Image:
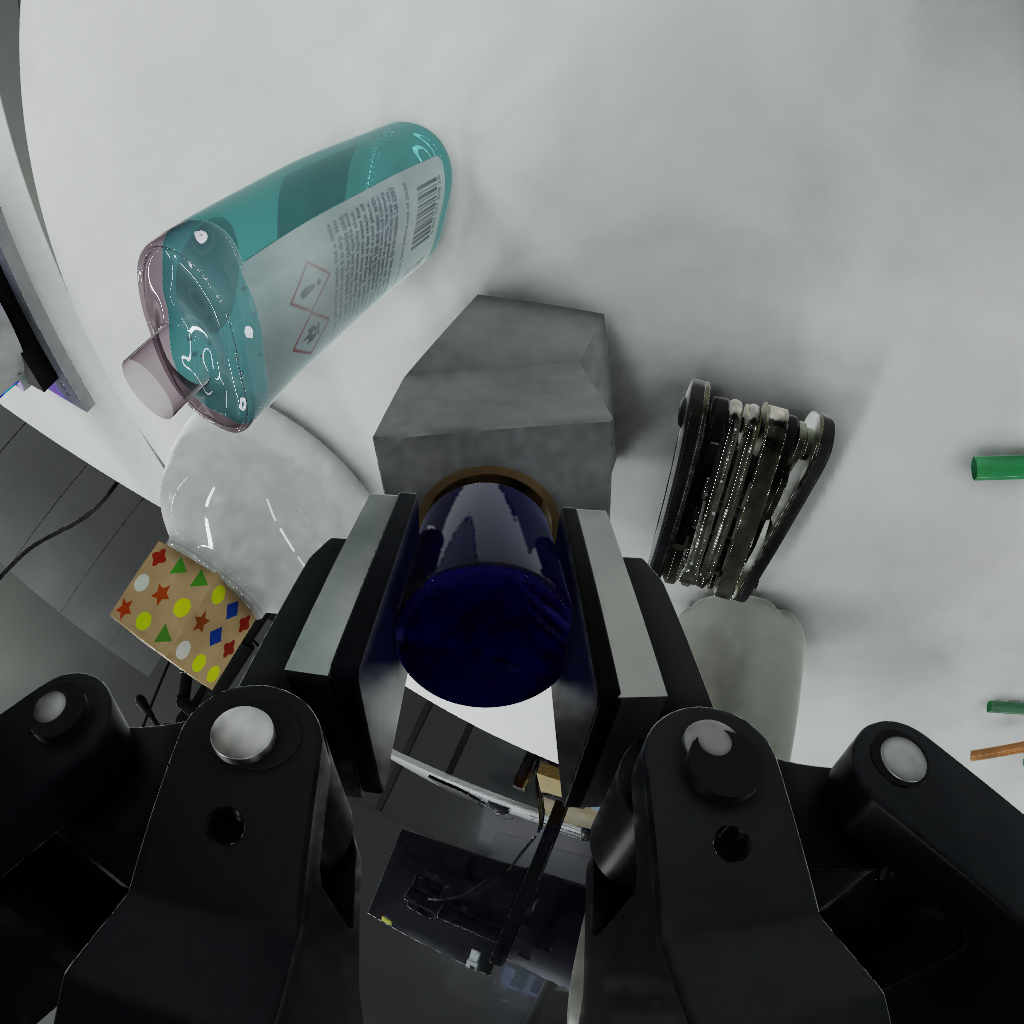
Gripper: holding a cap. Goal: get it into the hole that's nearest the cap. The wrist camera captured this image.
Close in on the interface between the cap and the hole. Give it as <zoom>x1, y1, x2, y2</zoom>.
<zoom>260, 310, 670, 720</zoom>
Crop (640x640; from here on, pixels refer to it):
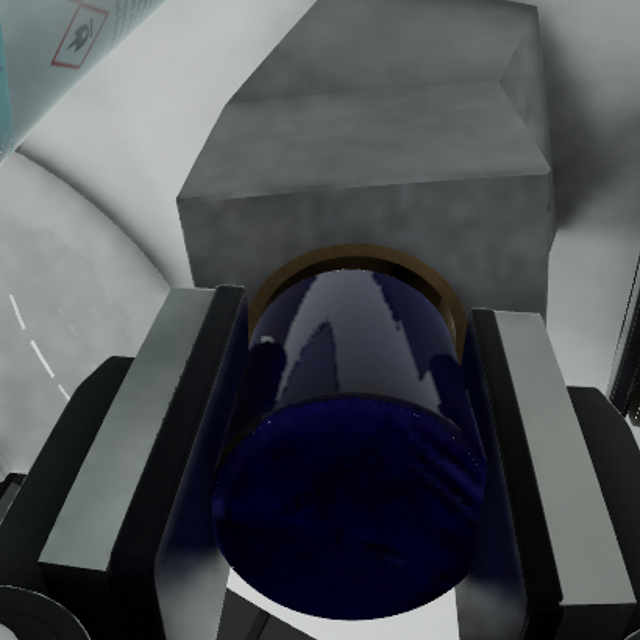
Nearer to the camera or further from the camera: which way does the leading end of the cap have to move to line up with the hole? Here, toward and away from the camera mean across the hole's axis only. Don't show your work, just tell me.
further
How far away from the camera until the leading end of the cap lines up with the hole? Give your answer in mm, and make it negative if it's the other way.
9.0
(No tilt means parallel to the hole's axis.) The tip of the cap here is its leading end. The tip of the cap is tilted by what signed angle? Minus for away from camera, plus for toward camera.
-8°
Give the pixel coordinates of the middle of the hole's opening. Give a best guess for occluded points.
(356, 344)
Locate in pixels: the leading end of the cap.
(351, 364)
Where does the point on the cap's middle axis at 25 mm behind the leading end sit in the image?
(353, 509)
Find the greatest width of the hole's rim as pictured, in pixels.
199 px
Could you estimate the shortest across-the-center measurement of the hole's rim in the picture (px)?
165 px
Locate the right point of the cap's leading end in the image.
(454, 364)
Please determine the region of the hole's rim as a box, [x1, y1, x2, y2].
[257, 256, 455, 422]
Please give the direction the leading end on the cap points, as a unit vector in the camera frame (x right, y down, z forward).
[-0.05, -0.41, 0.91]
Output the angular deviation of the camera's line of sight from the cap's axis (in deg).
28 degrees
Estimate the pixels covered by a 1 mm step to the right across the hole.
7.6
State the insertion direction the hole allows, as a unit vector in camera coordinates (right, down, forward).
[-0.04, -0.53, 0.85]
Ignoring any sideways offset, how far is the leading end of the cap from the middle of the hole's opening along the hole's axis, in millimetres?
17.2 mm
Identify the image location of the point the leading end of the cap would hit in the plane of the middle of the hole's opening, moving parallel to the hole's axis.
(352, 285)
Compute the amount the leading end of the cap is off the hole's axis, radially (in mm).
9.0 mm
